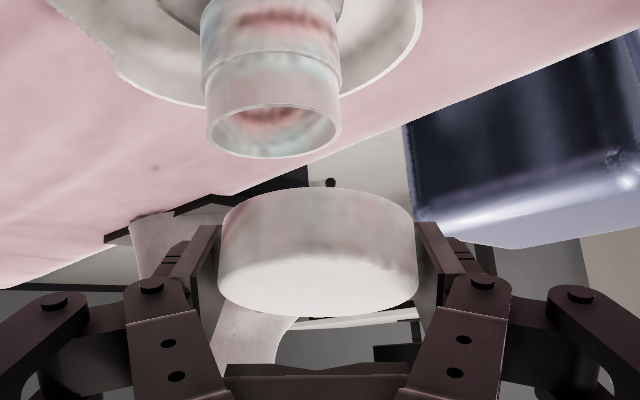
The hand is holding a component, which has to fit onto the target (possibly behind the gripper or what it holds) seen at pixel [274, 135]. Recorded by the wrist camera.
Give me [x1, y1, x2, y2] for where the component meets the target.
[110, 20, 490, 400]
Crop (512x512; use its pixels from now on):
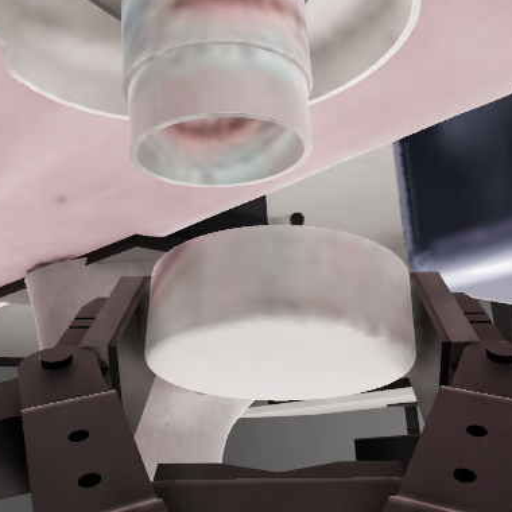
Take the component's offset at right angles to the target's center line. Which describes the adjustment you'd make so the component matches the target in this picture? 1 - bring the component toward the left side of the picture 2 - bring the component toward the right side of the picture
1
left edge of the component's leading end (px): (153, 283)
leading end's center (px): (280, 283)
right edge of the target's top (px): (313, 150)
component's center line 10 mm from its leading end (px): (280, 327)
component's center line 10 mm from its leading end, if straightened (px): (284, 329)
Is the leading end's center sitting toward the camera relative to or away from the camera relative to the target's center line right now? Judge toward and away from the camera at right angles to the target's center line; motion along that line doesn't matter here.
toward
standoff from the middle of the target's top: 36.7 mm
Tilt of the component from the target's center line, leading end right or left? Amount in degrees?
right, 5 degrees
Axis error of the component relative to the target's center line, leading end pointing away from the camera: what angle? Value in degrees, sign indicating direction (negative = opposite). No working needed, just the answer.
11
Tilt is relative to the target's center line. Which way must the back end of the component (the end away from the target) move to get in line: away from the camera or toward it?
Away from the camera
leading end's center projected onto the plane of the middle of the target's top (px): (269, 130)
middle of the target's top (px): (221, 155)
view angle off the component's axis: 67 degrees
